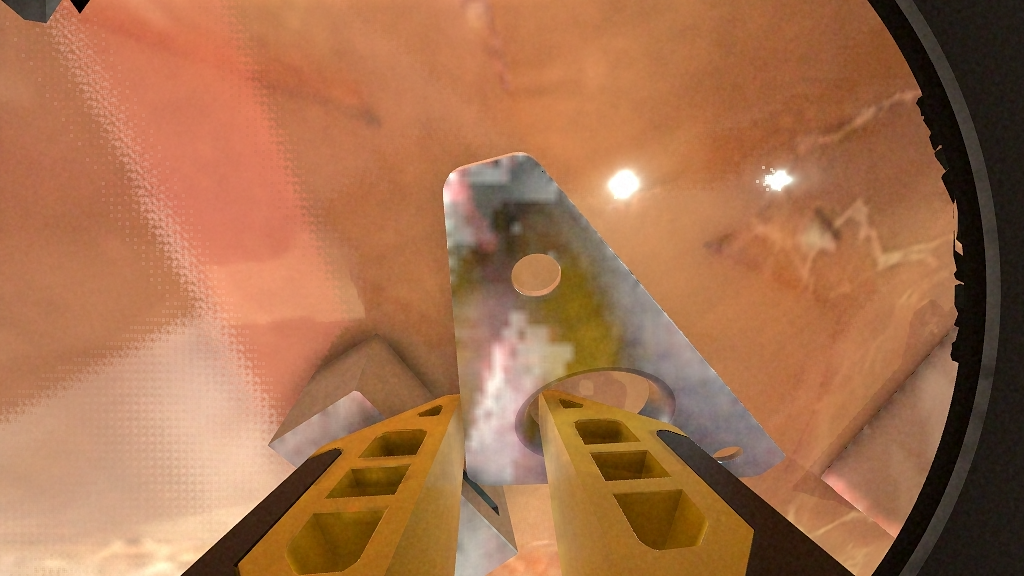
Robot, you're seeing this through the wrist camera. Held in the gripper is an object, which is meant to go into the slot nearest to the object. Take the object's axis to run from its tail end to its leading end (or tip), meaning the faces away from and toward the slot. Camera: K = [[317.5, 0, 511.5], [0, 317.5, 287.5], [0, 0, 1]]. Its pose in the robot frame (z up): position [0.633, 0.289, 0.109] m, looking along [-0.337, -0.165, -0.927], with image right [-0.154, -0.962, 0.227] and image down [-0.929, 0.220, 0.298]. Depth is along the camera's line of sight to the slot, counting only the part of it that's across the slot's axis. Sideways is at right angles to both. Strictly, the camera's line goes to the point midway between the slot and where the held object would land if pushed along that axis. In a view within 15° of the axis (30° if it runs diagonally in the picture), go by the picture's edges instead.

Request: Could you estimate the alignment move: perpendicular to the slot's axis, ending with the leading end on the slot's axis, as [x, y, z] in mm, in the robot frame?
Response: [-4.0, -1.5, -3.3]
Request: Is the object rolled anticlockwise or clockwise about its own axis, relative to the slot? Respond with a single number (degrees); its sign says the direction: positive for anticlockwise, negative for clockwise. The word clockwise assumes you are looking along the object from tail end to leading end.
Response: 7
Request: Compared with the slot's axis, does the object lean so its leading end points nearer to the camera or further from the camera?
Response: further
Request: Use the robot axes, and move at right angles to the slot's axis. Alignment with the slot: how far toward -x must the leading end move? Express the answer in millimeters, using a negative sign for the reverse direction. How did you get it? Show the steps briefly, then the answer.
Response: Move toward the bottom of the picture ≈ 0.6 mm, along [-0.65, -0.25, 0.72]
Move further from the camera ≈ 5.3 mm, along [-0.67, -0.25, -0.69]
x: 0.6 × -0.65 + 5.3 × -0.67 = -3.9 mm
=> 3.9
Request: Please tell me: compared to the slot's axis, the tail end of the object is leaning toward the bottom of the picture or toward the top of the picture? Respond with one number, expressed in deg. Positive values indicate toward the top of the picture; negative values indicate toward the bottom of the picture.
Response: -4
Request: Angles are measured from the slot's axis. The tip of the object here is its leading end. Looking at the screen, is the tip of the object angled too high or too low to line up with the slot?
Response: Too high
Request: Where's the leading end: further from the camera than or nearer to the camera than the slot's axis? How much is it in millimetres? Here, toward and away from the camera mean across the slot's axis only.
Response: nearer, 5.3 mm
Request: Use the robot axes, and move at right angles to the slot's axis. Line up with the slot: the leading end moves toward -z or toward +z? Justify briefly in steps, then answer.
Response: Move toward the bottom of the picture ≈ 0.6 mm, along [-0.65, -0.25, 0.72]
Move further from the camera ≈ 5.3 mm, along [-0.67, -0.25, -0.69]
z: 0.6 × 0.72 + 5.3 × -0.69 = -3.2 mm
=> -z
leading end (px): [475, 480]
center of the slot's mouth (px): [473, 484]
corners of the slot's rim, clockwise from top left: [443, 448], [497, 505], [499, 517], [444, 459]
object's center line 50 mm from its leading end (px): [601, 415]
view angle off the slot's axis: 70°
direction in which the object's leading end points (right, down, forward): [-0.73, 0.58, 0.36]
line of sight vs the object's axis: 47°
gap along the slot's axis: 3.3 mm
